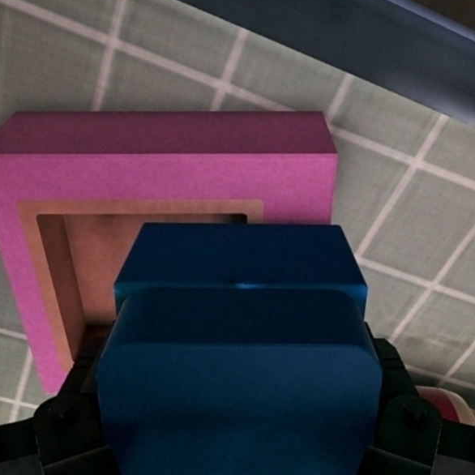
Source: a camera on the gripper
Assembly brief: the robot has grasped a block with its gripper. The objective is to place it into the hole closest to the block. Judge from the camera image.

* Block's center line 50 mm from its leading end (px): (239, 418)
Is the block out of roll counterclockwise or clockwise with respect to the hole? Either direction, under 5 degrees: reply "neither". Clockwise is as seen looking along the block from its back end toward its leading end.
neither
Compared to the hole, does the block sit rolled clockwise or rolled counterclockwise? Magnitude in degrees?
Clockwise, 1 degree
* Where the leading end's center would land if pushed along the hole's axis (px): (241, 296)
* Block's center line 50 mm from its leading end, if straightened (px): (240, 442)
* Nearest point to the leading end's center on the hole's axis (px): (149, 307)
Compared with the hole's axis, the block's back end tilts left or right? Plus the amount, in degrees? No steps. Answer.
Left, 1 degree
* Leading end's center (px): (241, 309)
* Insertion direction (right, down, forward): [-0.02, -0.52, 0.85]
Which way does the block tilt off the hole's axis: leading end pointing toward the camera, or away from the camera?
Away
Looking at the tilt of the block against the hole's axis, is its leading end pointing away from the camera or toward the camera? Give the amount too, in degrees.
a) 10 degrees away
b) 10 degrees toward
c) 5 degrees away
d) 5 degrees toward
a
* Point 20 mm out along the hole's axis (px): (142, 337)
